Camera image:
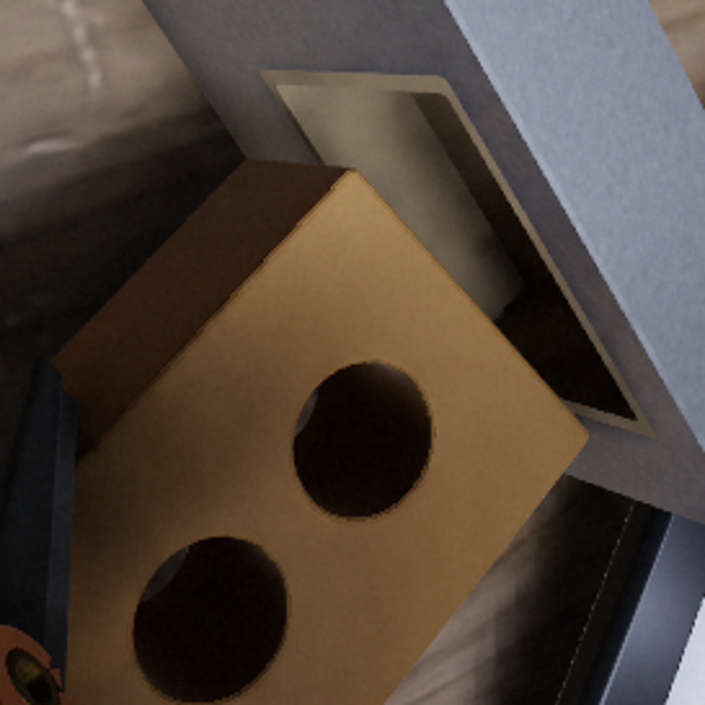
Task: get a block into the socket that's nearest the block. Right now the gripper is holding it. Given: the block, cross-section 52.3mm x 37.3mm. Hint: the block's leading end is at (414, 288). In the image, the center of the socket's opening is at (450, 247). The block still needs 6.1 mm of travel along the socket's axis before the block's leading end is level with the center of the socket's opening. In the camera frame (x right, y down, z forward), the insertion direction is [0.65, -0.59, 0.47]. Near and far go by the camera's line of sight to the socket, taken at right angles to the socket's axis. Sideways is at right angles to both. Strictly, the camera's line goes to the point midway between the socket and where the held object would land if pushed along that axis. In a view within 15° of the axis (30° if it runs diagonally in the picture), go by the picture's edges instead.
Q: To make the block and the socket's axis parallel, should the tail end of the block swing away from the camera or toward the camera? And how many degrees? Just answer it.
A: toward, 7.4°

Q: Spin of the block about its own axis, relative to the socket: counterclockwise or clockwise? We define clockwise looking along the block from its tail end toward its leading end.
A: counterclockwise

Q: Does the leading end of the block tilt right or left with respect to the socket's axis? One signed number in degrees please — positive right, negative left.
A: -3.2

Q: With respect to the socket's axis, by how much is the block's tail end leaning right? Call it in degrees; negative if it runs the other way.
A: 3.2

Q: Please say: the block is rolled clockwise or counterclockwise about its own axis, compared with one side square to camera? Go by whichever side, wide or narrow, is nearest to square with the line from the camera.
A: clockwise

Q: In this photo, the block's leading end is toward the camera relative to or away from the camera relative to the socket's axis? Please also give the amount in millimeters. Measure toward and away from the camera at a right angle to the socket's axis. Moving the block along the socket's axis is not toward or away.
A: away, 5 mm

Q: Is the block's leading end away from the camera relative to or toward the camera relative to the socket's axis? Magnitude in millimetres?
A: away, 5 mm
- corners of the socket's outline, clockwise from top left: (273, 84), (444, 93), (639, 422), (454, 366)
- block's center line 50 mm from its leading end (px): (167, 572)
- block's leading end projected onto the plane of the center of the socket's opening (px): (442, 259)
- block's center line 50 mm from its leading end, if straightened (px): (154, 554)
